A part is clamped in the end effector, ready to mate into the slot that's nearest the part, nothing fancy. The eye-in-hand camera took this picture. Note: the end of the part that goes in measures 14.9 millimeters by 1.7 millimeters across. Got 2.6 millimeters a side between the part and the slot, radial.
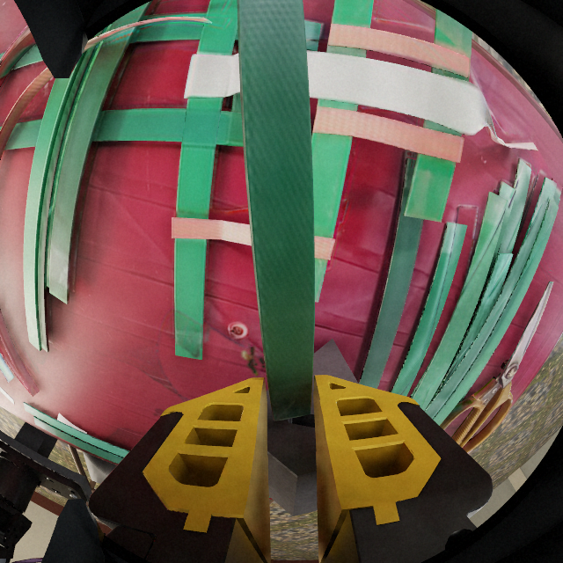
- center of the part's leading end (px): [291, 417]
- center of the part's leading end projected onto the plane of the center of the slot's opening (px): [291, 428]
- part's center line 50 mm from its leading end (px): [282, 307]
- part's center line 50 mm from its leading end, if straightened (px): [296, 299]
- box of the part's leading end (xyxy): [273, 412, 310, 421]
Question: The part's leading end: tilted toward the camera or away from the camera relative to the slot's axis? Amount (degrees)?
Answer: away, 5 deg
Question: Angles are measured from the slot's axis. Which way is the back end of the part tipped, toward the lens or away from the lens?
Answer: Toward the lens
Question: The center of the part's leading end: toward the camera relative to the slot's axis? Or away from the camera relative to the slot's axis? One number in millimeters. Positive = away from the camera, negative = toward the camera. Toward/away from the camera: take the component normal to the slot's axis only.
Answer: -5
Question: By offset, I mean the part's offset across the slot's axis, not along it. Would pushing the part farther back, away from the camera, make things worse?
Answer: No
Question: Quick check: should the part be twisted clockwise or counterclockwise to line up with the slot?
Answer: clockwise
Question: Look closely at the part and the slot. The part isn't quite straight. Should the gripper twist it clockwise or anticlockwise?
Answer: clockwise
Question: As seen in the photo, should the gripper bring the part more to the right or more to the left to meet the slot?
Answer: It should bring it more to the right.
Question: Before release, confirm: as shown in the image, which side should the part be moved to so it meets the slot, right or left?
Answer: Right
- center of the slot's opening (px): [313, 420]
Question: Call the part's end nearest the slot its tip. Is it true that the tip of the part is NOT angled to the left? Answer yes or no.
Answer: yes
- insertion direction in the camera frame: [0.00, 0.92, 0.39]
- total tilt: 7 deg
